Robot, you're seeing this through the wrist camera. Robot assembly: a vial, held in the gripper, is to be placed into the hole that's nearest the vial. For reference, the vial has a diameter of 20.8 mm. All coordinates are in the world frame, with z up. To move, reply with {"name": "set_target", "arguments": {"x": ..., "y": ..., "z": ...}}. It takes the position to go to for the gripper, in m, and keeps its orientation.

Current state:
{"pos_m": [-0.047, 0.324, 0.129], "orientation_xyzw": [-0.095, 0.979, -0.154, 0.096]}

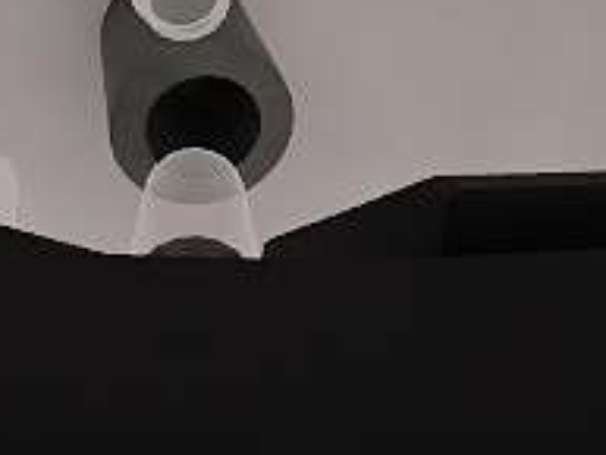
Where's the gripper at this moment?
[-0.047, 0.324, 0.129]

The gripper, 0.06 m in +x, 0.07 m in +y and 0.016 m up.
{"name": "set_target", "arguments": {"x": 0.013, "y": 0.394, "z": 0.145}}

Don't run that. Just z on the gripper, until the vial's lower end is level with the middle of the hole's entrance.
{"name": "set_target", "arguments": {"x": -0.047, "y": 0.324, "z": 0.125}}
